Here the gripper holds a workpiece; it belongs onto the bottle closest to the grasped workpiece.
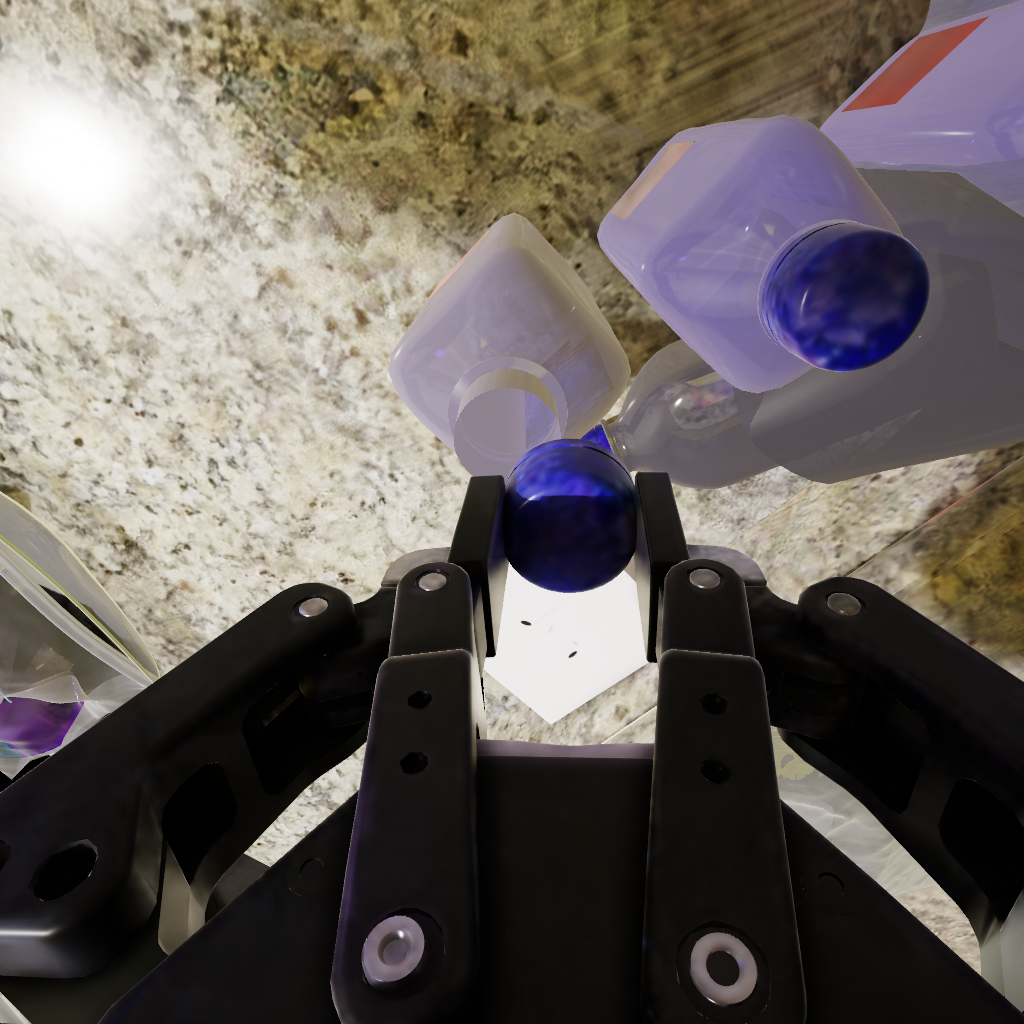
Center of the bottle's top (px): [507, 439]
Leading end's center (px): [569, 498]
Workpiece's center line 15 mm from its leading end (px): [568, 532]
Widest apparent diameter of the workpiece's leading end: 131 px
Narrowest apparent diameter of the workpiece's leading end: 114 px
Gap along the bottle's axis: 11 mm
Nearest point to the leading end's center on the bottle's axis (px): [507, 458]
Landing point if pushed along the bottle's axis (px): [565, 478]
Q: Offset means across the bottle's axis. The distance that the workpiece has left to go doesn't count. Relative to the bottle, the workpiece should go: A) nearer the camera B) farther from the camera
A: A
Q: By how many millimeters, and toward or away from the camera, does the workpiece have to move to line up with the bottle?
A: 12 mm toward the camera.
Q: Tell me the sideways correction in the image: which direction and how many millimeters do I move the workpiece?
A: Left, 14 mm
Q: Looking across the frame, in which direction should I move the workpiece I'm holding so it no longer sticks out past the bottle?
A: To the left.
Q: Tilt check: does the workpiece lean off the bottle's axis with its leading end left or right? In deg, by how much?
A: Right, 5 degrees
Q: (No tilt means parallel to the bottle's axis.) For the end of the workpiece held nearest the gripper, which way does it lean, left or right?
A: left
